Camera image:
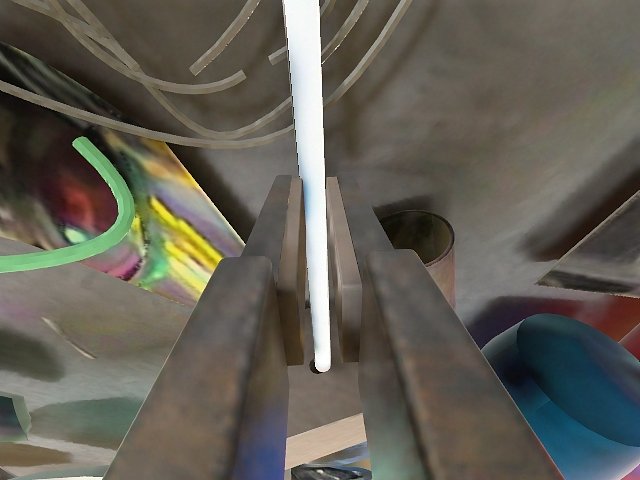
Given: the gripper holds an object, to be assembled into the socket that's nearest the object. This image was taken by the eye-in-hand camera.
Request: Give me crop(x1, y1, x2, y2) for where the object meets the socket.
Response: crop(260, 300, 360, 400)
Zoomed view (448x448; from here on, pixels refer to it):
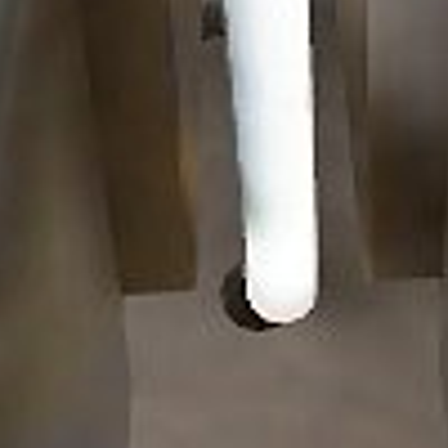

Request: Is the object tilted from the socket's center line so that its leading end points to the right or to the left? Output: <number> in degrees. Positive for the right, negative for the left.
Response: 1

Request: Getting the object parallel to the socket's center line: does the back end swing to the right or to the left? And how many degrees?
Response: 1° right

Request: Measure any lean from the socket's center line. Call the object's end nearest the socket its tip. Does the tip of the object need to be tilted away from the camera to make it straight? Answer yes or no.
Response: yes

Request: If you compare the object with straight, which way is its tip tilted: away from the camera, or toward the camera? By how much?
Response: Toward the camera, 4 degrees

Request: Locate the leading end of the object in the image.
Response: [282, 293]

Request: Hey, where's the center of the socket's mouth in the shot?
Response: [258, 293]

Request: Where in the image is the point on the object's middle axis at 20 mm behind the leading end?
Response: [276, 187]

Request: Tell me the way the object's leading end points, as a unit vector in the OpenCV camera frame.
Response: [0.04, 0.80, 0.60]

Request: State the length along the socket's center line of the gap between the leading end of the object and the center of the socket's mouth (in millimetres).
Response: 1.0

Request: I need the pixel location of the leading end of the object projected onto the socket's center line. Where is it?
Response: [258, 289]

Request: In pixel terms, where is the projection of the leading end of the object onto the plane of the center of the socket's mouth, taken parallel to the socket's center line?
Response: [282, 297]

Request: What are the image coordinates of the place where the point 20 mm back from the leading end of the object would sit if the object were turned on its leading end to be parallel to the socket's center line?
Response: [281, 200]
